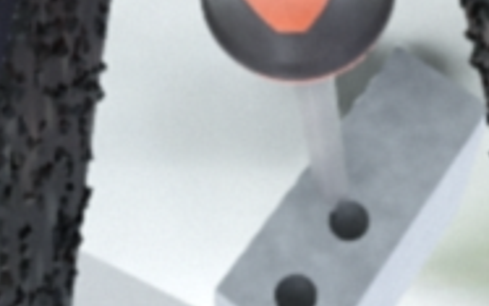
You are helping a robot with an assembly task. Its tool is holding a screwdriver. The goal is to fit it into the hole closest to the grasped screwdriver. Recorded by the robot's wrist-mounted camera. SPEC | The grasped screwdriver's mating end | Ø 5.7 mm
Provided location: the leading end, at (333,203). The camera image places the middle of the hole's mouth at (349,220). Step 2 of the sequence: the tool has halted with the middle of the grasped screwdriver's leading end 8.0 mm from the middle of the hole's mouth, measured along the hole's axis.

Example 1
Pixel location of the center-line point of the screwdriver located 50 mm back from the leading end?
(319,112)
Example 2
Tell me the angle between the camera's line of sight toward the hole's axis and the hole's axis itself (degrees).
22°
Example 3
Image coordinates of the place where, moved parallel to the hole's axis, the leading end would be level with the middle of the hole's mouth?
(331,221)
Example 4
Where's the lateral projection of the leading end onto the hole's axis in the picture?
(352,203)
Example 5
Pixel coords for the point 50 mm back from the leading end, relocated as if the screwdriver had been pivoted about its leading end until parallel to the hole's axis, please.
(354,70)
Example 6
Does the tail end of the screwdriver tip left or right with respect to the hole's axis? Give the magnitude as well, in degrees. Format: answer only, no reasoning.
Left, 5°
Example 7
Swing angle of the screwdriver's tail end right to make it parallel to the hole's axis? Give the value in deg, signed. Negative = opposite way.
5
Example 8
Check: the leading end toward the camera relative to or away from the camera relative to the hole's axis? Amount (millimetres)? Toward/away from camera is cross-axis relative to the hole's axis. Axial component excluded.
Toward, 0.6 mm
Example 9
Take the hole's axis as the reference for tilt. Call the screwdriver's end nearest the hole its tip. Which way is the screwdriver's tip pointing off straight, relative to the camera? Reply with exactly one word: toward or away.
away
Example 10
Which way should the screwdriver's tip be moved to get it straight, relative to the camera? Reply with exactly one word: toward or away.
toward
